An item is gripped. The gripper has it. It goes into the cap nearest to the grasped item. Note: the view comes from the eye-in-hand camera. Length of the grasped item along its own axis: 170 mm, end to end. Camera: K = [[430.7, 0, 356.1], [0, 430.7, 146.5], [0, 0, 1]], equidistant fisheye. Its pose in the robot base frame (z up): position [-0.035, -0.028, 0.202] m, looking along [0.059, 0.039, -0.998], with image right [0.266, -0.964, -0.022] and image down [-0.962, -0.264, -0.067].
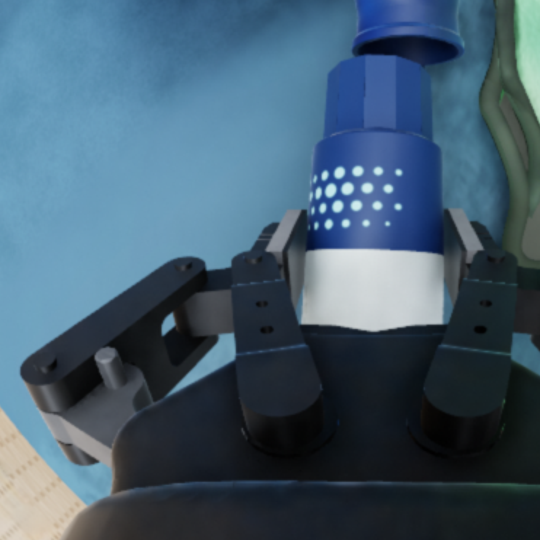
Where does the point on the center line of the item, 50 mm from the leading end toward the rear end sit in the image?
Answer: (376, 203)
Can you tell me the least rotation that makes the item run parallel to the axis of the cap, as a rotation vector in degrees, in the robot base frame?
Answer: [4, -15, 1]
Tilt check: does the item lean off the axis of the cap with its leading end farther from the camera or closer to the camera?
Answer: Farther
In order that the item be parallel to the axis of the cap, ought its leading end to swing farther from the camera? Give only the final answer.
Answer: No
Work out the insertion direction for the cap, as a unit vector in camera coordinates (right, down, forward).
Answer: [0.01, -1.00, 0.07]
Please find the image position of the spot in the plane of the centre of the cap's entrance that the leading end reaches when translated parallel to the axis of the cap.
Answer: (379, 48)
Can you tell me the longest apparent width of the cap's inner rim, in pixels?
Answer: 102 px
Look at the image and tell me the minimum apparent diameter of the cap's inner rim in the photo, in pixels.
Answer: 28 px
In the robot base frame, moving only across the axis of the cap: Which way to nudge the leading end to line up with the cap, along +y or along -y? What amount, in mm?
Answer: -y, 11.9 mm
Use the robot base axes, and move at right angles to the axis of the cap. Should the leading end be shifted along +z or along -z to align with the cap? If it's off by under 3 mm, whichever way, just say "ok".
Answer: -z
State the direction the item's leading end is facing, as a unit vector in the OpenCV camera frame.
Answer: [0.04, -0.94, 0.33]
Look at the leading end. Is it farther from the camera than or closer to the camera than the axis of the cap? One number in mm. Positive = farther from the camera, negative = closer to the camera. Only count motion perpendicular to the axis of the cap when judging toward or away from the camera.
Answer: -6.3
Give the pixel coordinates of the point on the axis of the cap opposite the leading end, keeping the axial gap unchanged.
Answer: (408, 84)
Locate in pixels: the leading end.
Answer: (379, 80)
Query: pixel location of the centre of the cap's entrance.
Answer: (408, 52)
